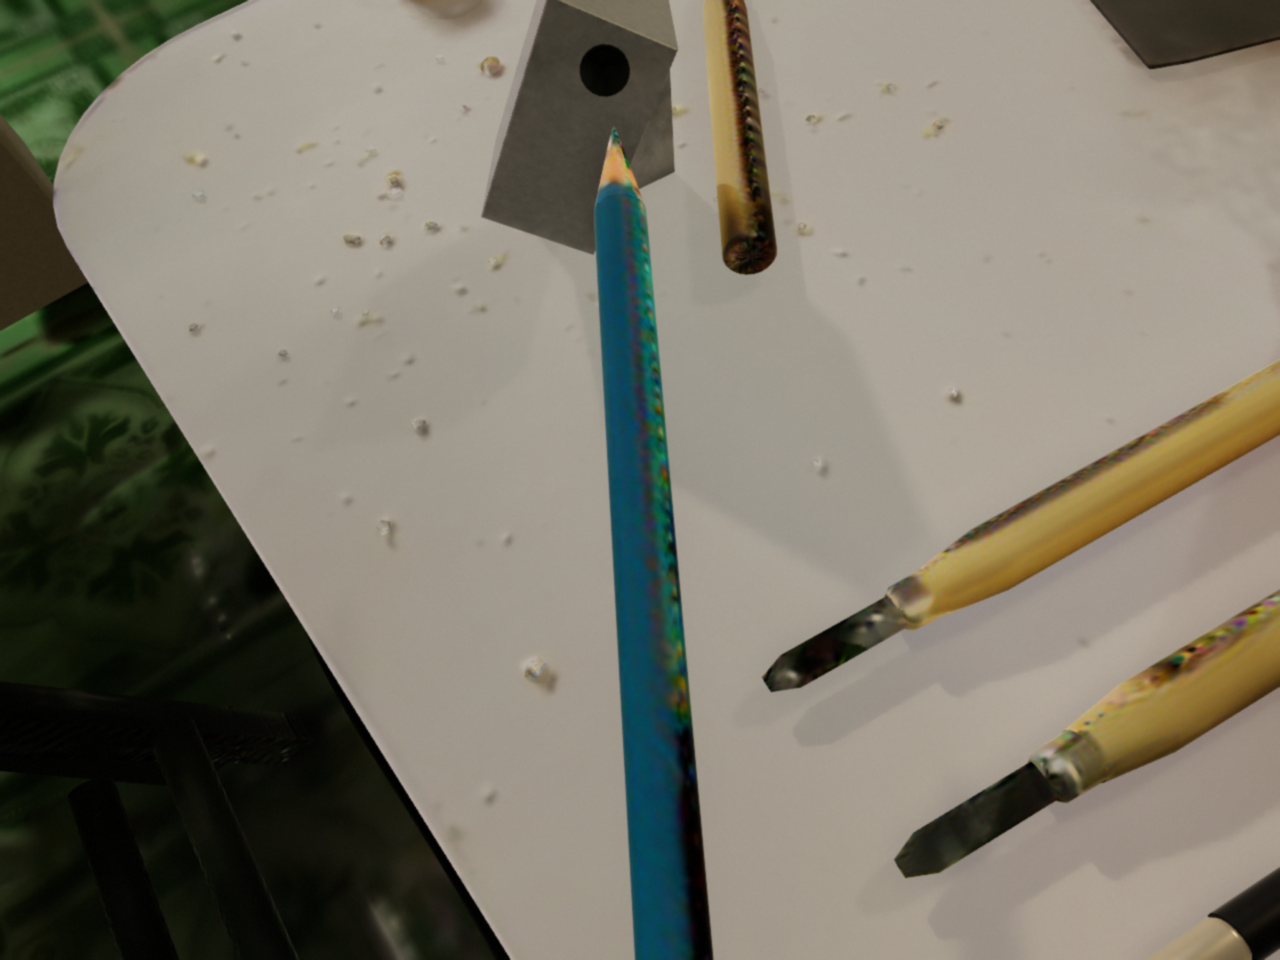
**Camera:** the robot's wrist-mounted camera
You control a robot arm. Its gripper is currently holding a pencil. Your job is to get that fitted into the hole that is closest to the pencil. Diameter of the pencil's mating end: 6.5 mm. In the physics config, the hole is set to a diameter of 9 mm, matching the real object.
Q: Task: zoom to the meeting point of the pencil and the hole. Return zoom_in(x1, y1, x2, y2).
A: zoom_in(460, 0, 780, 320)
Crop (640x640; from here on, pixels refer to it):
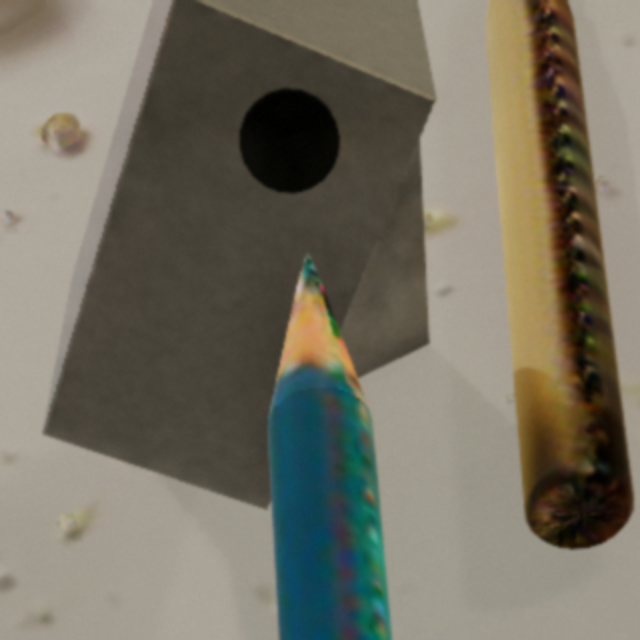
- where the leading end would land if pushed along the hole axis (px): (302, 107)
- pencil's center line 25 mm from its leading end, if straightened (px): (313, 411)
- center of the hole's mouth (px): (289, 142)
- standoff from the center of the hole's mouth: 31.2 mm
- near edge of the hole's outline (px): (287, 88)

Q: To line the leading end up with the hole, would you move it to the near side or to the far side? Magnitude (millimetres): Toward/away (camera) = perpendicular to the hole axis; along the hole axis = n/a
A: far side, 2.9 mm
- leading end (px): (307, 253)

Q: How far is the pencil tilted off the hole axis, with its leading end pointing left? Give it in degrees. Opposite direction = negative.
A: +2

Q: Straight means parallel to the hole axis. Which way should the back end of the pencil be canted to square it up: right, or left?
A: It should be canted left.
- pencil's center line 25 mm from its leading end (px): (326, 511)
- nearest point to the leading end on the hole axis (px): (292, 291)
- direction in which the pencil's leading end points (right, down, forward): [-0.07, -0.90, 0.43]

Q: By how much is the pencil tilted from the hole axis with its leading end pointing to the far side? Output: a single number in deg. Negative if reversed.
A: -19

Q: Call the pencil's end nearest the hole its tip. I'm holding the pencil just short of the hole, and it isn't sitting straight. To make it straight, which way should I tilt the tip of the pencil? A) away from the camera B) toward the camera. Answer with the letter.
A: A
